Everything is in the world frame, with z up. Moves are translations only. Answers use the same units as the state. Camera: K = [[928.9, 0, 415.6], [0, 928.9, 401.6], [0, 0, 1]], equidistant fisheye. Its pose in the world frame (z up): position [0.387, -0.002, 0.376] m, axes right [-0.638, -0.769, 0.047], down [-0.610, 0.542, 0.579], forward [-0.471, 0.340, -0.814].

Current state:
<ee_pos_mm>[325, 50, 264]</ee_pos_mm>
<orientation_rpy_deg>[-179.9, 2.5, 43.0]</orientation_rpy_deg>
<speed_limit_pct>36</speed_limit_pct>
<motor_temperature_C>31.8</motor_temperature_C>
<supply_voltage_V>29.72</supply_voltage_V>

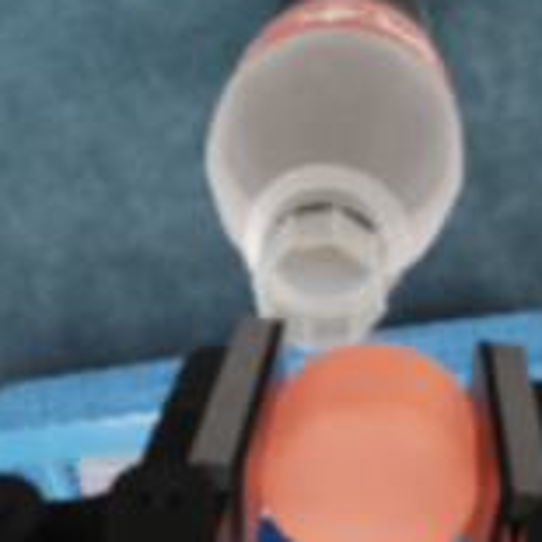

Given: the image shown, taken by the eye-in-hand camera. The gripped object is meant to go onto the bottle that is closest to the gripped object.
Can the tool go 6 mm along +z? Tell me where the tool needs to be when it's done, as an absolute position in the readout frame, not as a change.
[325, 50, 270]
